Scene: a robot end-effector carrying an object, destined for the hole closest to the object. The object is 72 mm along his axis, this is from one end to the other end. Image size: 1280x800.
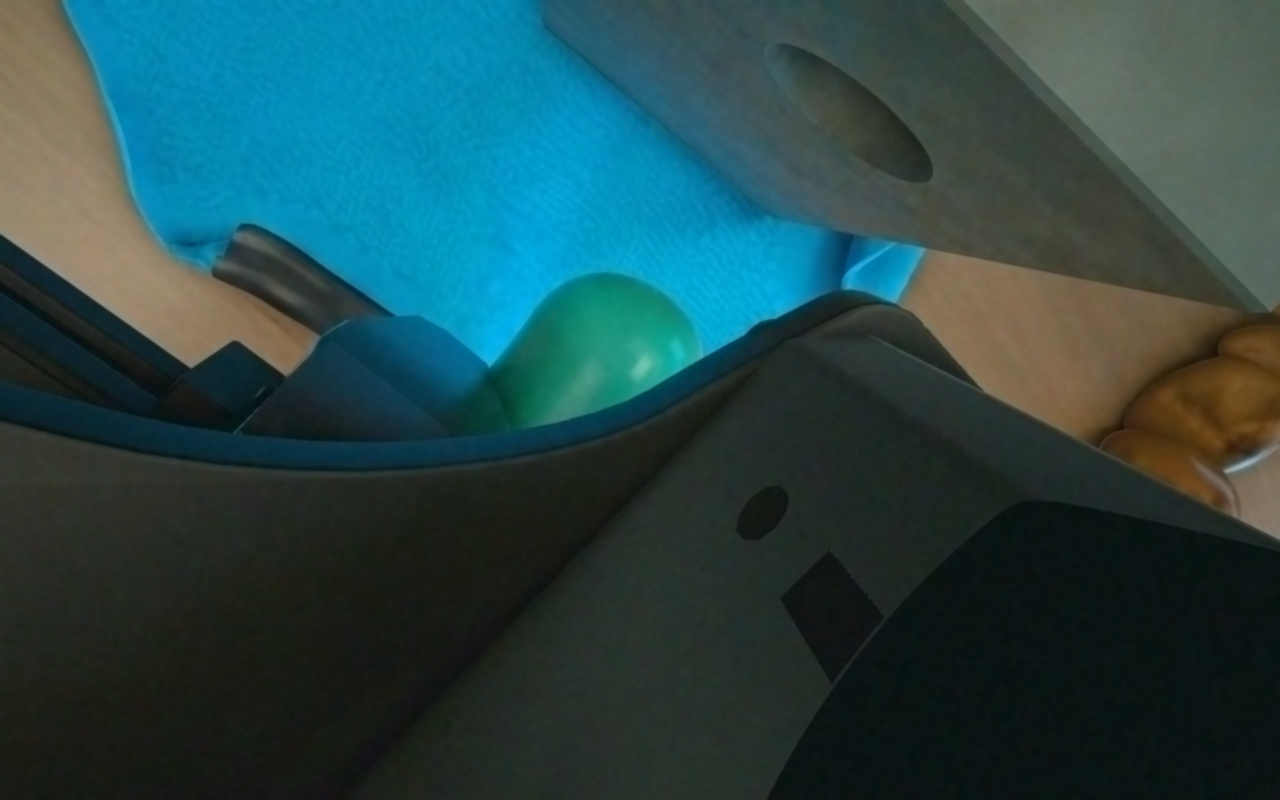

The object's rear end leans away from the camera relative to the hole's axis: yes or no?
No
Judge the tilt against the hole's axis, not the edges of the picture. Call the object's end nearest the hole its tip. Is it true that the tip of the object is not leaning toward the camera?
Yes
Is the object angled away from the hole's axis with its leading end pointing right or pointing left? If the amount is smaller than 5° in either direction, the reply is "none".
Right
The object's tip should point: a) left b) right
a
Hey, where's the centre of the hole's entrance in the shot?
(846, 116)
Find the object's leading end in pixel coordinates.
(676, 303)
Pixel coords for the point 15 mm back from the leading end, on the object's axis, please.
(587, 390)
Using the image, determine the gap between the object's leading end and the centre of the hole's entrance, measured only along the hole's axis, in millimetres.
28 mm
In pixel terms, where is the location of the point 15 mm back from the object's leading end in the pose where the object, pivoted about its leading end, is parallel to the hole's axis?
(601, 401)
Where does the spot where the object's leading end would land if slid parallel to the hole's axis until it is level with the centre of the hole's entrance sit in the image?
(830, 103)
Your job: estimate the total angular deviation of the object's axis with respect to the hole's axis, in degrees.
9°
